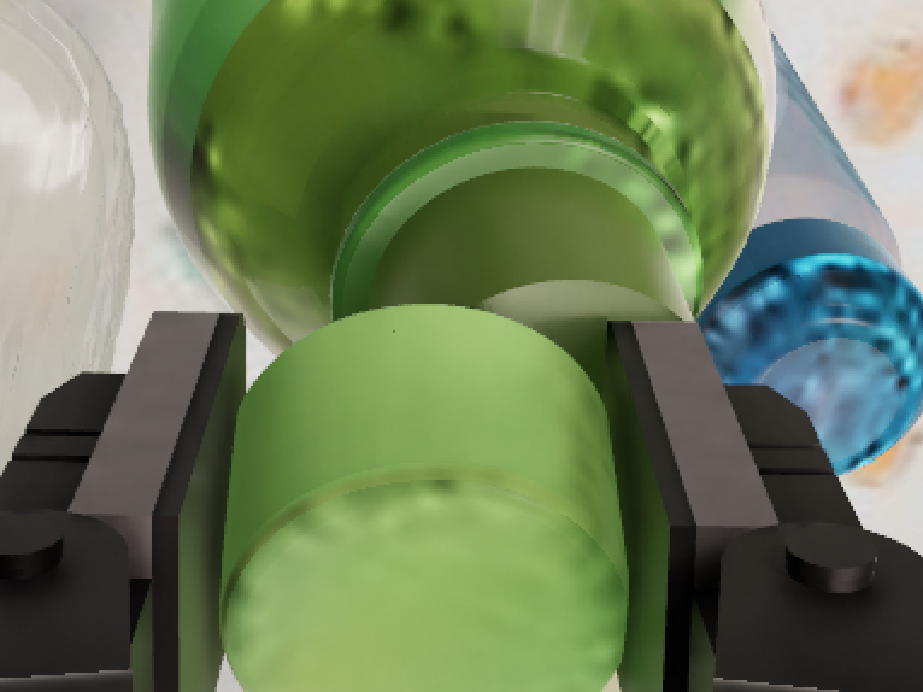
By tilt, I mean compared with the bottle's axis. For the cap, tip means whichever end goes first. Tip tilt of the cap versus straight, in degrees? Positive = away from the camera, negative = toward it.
-4°

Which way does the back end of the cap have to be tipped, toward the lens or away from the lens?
Toward the lens

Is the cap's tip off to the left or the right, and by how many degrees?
The right, 6°

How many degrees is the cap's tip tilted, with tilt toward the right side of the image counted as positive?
6°

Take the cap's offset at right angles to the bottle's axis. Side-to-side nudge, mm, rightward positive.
10.6 mm
